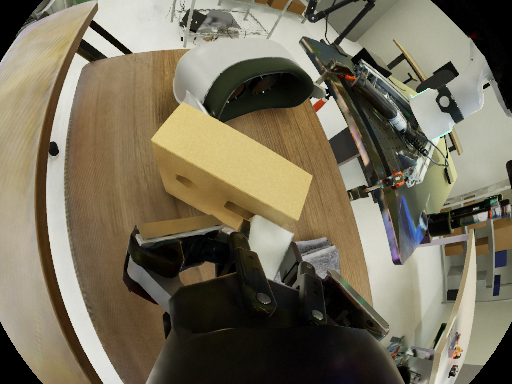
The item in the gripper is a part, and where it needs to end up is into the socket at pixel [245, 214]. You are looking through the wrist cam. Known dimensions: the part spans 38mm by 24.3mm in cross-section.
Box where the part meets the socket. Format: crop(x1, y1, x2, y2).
crop(200, 150, 340, 290)
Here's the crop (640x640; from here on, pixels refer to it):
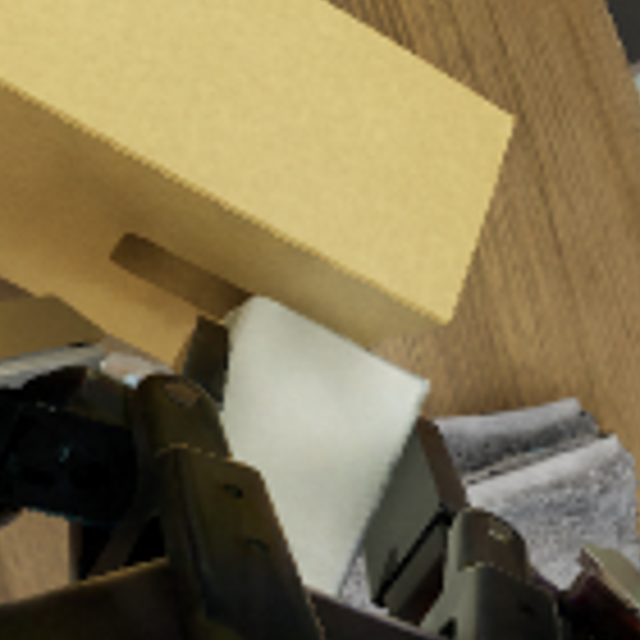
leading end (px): (327, 342)
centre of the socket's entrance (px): (206, 293)
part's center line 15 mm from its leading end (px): (297, 414)
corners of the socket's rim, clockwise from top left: (129, 229), (321, 330), (271, 345), (102, 258)
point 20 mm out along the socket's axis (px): (164, 387)
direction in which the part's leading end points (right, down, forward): [0.39, -0.84, 0.37]
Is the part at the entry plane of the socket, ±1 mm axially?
yes
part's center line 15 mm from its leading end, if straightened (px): (298, 414)
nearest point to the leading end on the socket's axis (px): (206, 294)
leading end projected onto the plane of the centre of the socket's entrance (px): (327, 341)
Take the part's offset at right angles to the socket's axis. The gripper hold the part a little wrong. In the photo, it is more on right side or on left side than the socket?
Right side
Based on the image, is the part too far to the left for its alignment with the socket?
No
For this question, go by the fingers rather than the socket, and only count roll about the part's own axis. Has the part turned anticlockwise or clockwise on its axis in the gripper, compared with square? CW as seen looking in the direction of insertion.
clockwise
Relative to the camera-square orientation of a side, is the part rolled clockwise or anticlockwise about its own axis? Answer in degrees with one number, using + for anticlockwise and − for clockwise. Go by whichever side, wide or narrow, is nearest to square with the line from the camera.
-20
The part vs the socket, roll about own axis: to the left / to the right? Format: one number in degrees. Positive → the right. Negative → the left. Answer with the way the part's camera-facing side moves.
0
